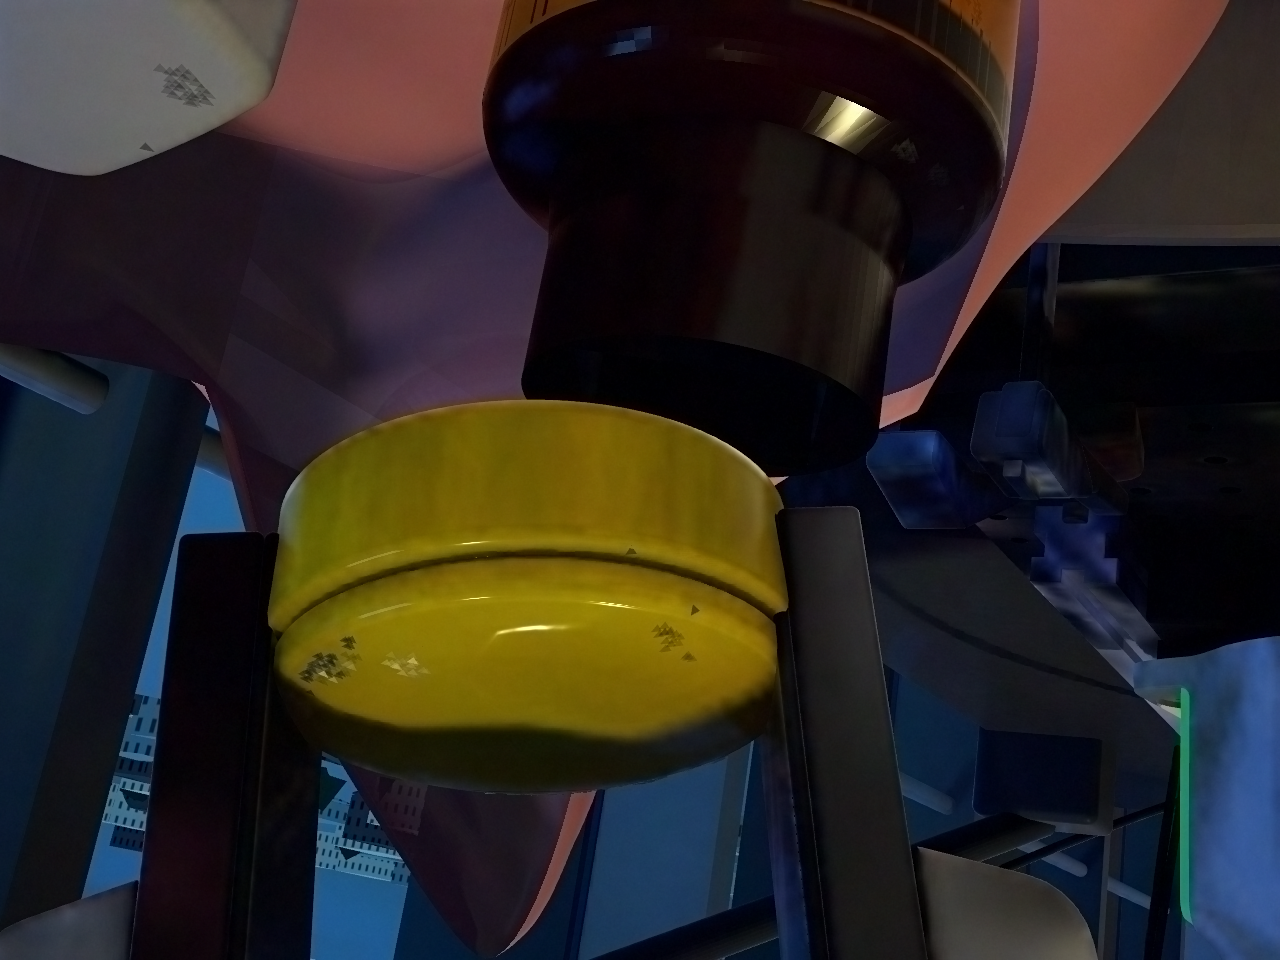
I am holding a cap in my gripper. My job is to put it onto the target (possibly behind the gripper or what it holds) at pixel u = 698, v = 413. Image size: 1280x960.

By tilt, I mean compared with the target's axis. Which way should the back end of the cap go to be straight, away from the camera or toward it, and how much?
Away from the camera, 13 degrees.

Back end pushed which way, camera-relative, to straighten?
Away from the camera.

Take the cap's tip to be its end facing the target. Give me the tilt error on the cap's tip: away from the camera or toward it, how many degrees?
Away from the camera, 13°

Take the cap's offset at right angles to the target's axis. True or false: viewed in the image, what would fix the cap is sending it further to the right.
True

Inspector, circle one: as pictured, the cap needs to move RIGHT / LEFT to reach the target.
Right

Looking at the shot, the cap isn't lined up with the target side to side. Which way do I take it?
Right

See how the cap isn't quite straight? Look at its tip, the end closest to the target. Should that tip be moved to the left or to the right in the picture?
Right

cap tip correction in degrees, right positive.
10

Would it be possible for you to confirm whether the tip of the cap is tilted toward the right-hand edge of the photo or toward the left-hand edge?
It is tilted toward the left-hand edge.

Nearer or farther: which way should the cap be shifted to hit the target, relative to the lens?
Farther
